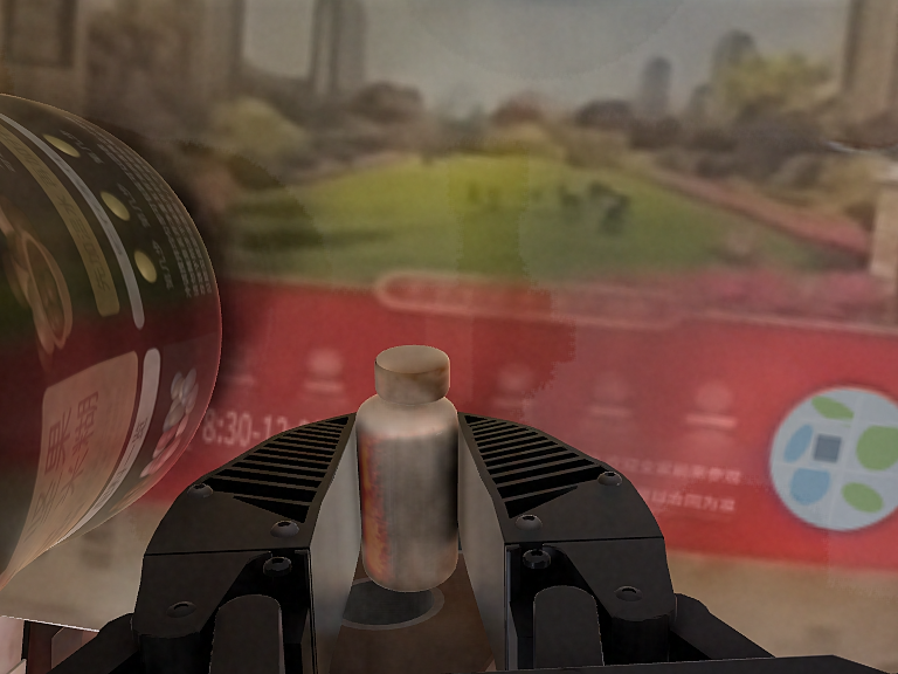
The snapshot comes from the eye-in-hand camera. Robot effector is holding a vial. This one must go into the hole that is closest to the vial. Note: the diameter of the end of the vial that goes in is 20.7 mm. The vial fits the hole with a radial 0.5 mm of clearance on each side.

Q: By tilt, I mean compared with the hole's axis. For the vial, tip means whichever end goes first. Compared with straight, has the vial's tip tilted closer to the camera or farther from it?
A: Farther from the camera.
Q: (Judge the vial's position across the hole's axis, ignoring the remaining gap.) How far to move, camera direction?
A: 5.0 mm toward the camera.
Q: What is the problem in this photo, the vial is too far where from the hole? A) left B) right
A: B
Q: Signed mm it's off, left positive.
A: -5.9 mm
